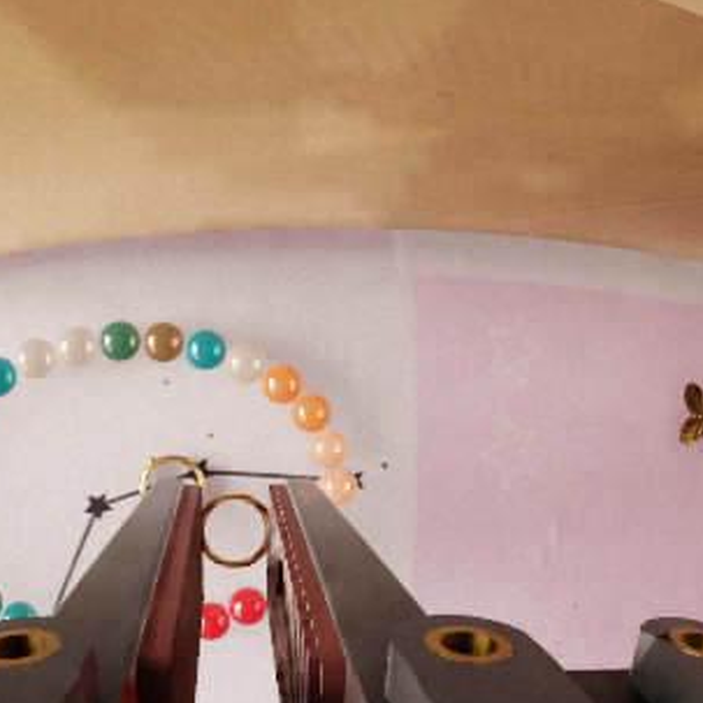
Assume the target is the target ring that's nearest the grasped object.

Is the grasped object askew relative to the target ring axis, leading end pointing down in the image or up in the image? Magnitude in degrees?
Unclear from this view: somewhere between 15.0 deg up and 27.0 deg down. A closer look or another angle would help.
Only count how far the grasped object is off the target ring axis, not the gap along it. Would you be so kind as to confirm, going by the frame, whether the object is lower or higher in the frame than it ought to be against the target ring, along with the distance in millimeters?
Lower, 4 mm
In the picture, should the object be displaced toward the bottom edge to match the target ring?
No
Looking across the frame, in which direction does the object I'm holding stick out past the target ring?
To the right.
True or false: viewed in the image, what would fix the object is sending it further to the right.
False
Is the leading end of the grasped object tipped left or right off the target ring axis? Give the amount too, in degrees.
Hard to tell from this view: somewhere between 20.0 deg left and 23.0 deg right. A closer look or another angle would help.
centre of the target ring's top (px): (171, 486)
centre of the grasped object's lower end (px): (237, 529)
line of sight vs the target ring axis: 11.2 deg
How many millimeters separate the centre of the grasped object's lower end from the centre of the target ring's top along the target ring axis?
Unclear from nearly end-on: roughly 9 to 25 mm. A look from the side would settle it.
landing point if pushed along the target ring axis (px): (221, 503)
